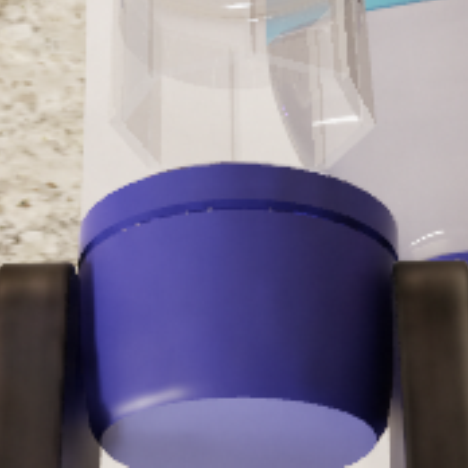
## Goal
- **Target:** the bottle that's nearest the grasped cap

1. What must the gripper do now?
Shift the grasped cap 8 mm towards the camera. Then slide it straight on.
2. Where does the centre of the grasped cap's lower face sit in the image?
[239, 232]
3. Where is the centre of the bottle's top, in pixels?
[243, 124]
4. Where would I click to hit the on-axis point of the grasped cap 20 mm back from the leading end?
[239, 428]
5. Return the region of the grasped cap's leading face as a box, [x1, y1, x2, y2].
[79, 154, 397, 295]
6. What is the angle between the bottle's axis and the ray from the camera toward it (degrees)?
60°
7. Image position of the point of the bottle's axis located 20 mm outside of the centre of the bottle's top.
[248, 316]
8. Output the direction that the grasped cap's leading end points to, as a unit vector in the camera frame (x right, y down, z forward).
[-0.01, -0.84, 0.54]
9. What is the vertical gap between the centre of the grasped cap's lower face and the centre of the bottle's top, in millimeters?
8 mm
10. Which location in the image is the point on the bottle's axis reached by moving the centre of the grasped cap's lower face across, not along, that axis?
[245, 197]
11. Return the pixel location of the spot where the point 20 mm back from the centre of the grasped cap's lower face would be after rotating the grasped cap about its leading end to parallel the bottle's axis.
[243, 429]
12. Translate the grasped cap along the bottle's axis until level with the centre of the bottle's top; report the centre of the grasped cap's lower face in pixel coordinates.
[237, 161]
